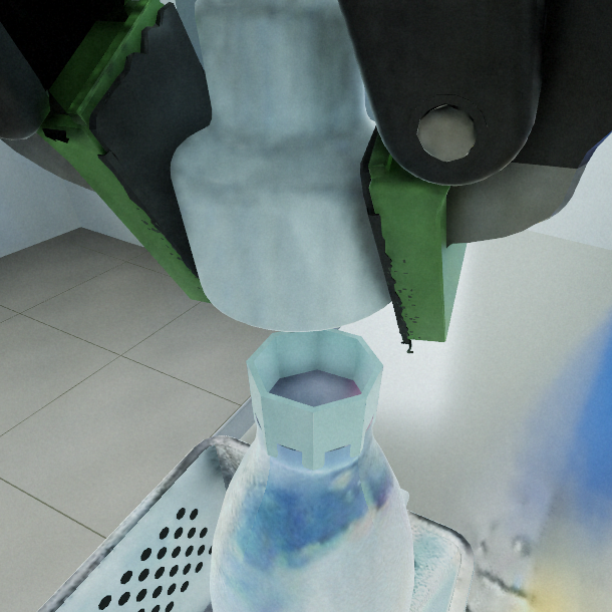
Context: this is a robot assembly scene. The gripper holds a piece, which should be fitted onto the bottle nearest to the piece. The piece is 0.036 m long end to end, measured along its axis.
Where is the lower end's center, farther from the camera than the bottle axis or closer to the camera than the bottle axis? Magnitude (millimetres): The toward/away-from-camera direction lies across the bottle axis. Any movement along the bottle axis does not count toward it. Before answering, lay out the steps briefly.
Lower end at (307, 275), bottle at (315, 363)
Gap along the axis ≈ 22.4 mm
Pushed straight on, it lands at (308, 371)
Its miss has a component of 8.6 px closer to the camera
Scale that way ≈ 3.06 px/mm
Offset = 8.6 / 3.06 = 2.8 mm
=> 2.8 mm closer
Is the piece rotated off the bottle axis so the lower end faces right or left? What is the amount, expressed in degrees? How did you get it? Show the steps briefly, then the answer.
Lower end at (307, 275)
30 mm back along its center line: (285, 57)
If it were straight, that would be at (304, 57)
The difference has a component of 19.3 px left
At about 8.17 px/mm, that's 19.3 / 8.17 = 2.4 mm
Its top leans asin(2.4 / 30) = 5° that way, so its lower end points right
=> 5 degrees right
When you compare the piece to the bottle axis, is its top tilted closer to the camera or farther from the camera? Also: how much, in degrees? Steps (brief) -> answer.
Lower end at (307, 275)
30 mm back along its center line: (285, 57)
If it were straight, that would be at (304, 57)
The difference has a component of 0.8 px closer to the camera
At about 0.94 px/mm, that's 0.8 / 0.94 = 0.9 mm
Its top leans asin(0.9 / 30) = 2° that way, so its lower end points farther from the camera
=> 2 degrees closer
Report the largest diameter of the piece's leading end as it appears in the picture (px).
202
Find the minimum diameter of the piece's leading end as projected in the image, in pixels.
105
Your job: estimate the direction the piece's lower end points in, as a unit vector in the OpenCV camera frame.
[-0.01, 0.71, 0.71]
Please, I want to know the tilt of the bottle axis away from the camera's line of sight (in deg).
50
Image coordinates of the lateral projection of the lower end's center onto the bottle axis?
(316, 267)
